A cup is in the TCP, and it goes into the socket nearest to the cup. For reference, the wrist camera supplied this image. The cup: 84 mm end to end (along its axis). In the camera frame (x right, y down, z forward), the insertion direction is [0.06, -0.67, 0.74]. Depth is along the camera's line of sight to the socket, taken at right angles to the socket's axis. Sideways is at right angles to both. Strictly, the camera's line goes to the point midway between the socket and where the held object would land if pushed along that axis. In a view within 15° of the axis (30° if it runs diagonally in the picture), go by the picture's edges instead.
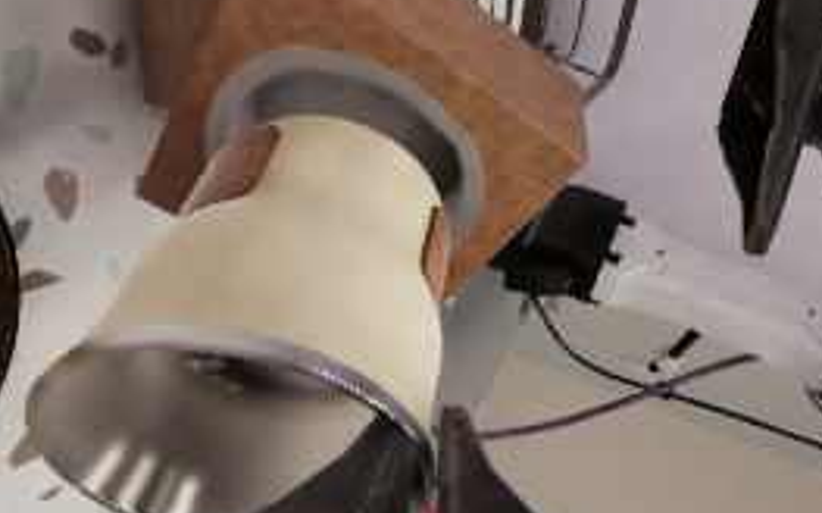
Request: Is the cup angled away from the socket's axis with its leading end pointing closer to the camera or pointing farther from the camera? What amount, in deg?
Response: Closer, 0.3°
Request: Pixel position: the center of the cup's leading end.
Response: (334, 211)
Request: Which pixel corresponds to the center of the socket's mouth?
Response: (346, 177)
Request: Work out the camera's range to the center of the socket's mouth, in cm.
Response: 20.1 cm
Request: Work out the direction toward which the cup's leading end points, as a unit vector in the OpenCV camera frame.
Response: [0.05, -0.68, 0.73]
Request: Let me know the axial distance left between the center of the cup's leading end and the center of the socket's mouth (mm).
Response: 12 mm
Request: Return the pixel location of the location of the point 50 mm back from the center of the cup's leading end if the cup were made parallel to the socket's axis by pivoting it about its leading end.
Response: (283, 340)
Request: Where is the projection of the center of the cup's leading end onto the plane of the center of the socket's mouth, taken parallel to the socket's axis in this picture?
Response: (344, 188)
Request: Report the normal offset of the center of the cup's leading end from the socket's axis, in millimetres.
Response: 4 mm
